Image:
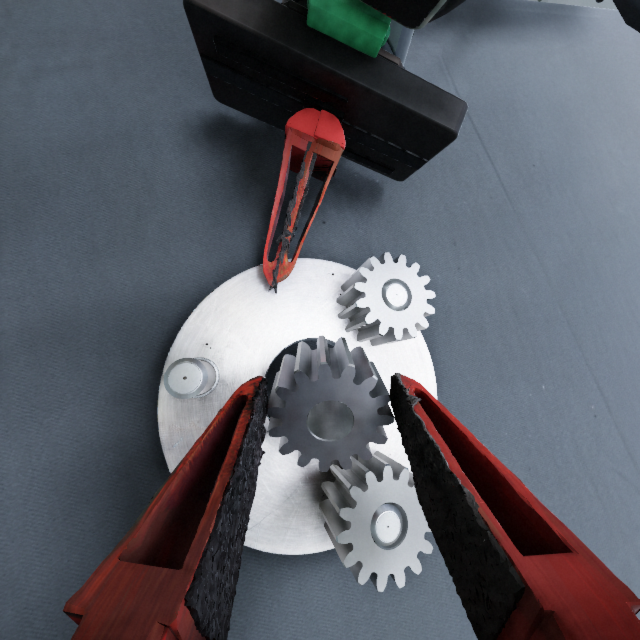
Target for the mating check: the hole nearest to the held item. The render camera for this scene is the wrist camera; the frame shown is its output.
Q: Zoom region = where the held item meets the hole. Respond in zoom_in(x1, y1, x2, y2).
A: zoom_in(200, 260, 430, 490)
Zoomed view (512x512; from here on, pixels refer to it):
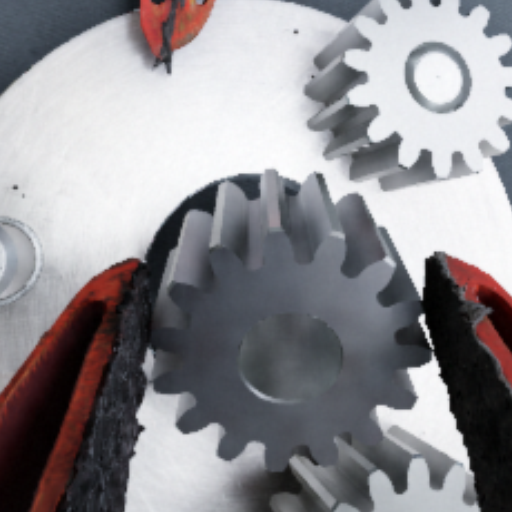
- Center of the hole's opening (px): (258, 289)
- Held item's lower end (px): (281, 272)
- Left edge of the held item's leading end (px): (168, 261)
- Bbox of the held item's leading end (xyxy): [170, 167, 393, 367]
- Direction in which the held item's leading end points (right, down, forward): [-0.03, -0.28, 0.96]

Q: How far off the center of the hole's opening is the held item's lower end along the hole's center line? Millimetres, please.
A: Hard to tell from nearly end-on: probably 14 to 28 mm. A side view would help.
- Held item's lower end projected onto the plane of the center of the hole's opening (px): (257, 270)

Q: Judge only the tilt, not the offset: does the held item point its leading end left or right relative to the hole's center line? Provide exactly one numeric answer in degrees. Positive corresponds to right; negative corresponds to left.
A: 12

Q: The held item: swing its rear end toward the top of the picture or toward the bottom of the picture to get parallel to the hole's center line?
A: Up

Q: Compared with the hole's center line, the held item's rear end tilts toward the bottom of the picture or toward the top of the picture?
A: Down

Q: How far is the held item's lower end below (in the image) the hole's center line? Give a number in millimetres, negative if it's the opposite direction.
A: -4

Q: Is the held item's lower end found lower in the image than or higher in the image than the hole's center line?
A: Higher
